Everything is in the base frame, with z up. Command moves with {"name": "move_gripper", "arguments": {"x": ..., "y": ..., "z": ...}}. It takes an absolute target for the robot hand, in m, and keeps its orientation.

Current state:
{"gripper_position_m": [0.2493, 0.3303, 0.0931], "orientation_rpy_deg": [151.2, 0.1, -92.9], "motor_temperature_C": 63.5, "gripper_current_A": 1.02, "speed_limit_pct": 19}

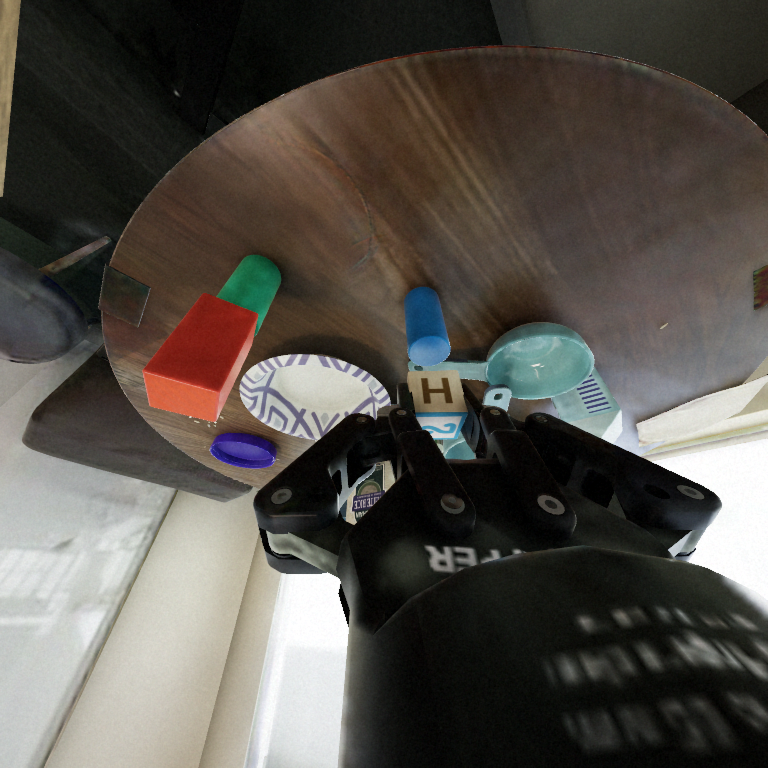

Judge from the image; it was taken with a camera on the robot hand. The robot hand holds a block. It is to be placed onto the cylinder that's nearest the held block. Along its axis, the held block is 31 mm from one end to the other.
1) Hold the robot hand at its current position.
{"name": "move_gripper", "arguments": {"x": 0.2493, "y": 0.3303, "z": 0.0931}}
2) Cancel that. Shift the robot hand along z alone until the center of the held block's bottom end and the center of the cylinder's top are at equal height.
{"name": "move_gripper", "arguments": {"x": 0.2493, "y": 0.3303, "z": 0.0675}}
